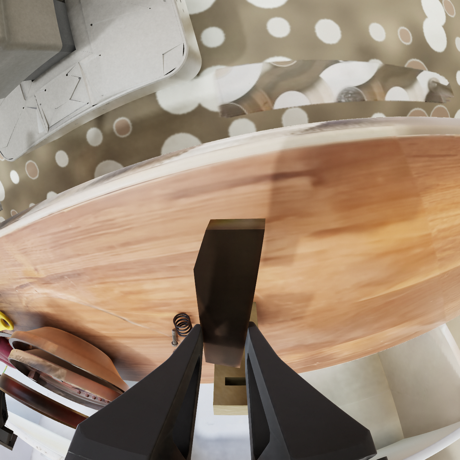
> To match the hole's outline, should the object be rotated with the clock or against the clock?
against

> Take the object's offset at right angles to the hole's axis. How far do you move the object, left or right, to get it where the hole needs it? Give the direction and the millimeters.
12.9 mm right

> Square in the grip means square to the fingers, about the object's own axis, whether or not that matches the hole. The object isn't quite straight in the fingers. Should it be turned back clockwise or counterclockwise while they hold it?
It should be turned back counterclockwise, 8 degrees.
